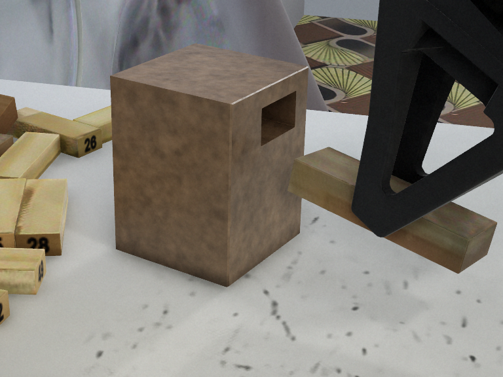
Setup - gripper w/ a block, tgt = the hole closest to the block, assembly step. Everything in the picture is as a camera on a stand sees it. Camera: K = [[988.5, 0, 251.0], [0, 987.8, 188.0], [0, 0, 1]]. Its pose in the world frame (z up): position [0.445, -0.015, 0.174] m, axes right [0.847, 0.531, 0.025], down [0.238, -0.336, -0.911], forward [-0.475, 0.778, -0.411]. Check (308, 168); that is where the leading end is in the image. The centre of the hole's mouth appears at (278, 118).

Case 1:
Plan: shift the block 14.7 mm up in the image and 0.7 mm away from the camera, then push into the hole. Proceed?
No. Swing the block's tail end 9.1° up in the image, pivoting on its leading end. Twist it 5.5° counterclockwise, as seen from its tail end. Then make that move, and slide it straight in.
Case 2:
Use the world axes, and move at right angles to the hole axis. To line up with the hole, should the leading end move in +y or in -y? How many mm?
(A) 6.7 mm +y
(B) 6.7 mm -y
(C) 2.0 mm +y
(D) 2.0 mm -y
A
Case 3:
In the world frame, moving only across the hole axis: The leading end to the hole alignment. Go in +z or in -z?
+z
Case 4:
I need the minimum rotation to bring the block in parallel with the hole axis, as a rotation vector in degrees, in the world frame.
[0, -8, 5]
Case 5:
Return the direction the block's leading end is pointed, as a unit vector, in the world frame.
[-0.99, 0.09, 0.13]
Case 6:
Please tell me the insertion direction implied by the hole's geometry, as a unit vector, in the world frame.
[-1.00, 0.00, 0.00]
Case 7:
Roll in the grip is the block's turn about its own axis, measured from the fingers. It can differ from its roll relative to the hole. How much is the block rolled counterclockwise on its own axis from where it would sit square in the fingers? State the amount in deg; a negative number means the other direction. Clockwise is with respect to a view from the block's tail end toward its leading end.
+5.7
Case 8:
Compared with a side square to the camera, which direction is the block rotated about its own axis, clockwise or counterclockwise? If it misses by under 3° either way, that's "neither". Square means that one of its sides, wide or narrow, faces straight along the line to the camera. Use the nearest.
counterclockwise
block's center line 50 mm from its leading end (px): (432, 225)
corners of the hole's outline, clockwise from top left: (261, 108), (296, 90), (294, 127), (260, 146)
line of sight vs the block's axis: 63.4°
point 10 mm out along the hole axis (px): (303, 123)
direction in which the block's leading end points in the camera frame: [-0.78, -0.39, 0.49]
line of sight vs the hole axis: 62.1°
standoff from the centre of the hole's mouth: 16.5 mm
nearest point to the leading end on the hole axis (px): (319, 127)
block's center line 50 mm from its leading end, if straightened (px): (441, 203)
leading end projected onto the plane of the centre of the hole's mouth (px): (268, 157)
